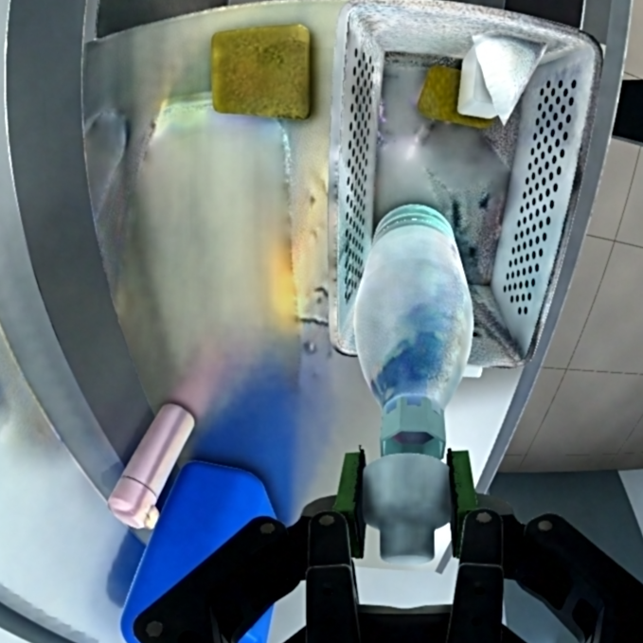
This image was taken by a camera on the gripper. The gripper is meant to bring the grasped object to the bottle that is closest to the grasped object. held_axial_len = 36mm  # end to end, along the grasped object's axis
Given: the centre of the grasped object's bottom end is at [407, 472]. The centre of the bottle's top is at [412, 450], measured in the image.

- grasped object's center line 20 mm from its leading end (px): [407, 519]
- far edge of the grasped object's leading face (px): [406, 490]
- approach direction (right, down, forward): [0.01, -0.54, 0.84]
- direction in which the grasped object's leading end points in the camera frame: [-0.01, -0.66, 0.75]
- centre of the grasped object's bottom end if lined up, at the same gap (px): [412, 475]
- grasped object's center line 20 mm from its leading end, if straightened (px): [406, 516]
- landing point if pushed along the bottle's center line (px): [407, 447]
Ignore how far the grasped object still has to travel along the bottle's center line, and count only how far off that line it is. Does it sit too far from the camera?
No.
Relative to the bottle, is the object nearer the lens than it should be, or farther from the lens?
Nearer
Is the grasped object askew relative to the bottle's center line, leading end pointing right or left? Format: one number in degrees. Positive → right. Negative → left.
-1
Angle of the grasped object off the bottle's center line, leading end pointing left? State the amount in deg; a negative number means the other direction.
1
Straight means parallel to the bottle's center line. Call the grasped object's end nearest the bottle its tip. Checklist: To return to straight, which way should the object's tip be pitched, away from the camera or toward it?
The tip should be pitched 8° away from the camera.
